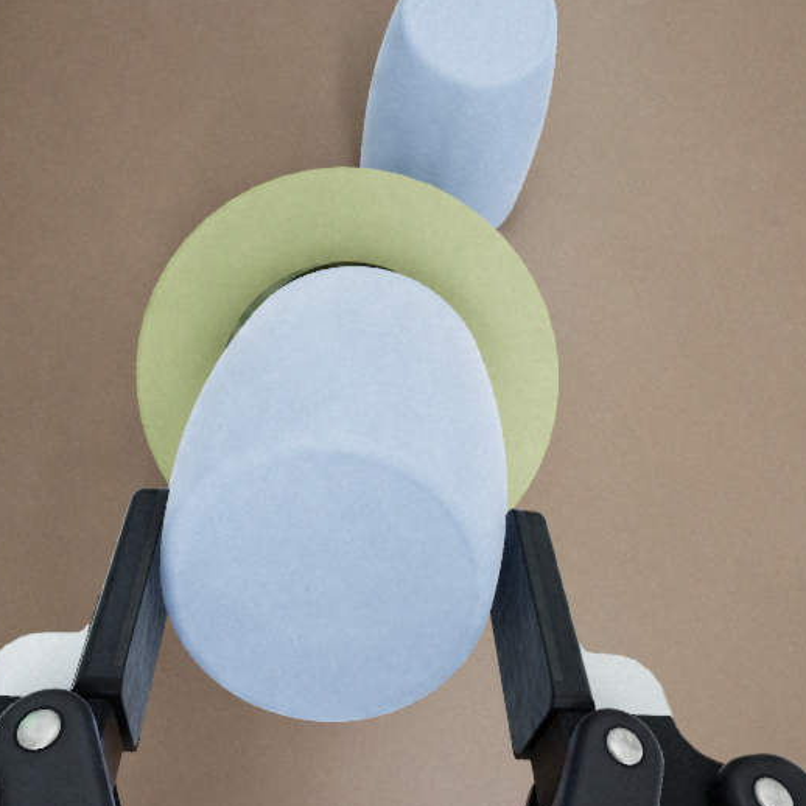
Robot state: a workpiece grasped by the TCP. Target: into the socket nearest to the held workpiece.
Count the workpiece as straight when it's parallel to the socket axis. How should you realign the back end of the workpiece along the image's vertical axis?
Tilt it up

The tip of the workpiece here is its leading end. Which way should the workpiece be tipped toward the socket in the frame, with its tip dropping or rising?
dropping

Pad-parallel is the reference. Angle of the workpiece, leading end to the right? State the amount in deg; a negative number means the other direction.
5

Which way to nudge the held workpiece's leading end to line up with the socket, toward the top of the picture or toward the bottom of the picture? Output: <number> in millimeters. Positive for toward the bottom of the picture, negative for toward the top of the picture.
-1

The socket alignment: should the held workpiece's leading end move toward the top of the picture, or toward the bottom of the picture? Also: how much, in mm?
1 mm up

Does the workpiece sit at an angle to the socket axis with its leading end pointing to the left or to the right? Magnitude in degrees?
0 degrees

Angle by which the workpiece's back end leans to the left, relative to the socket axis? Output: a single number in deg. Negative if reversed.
0
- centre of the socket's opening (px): (346, 392)
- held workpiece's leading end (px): (356, 399)
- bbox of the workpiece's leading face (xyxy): [226, 266, 485, 515]
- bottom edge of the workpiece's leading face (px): (357, 516)
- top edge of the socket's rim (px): (344, 261)
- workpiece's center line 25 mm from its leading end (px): (351, 426)
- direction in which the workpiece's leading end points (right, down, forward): [0.02, -0.35, 0.94]
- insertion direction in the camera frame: [0.02, -0.25, 0.97]
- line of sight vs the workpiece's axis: 17 degrees

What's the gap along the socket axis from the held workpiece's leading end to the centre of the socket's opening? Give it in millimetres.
Hard to tell when looking along the axis: about 0 to 19 mm. A look from the side would settle it.
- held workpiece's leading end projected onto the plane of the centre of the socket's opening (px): (357, 394)
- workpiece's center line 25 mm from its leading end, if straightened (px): (351, 417)
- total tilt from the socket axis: 6 degrees
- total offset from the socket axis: 3 mm
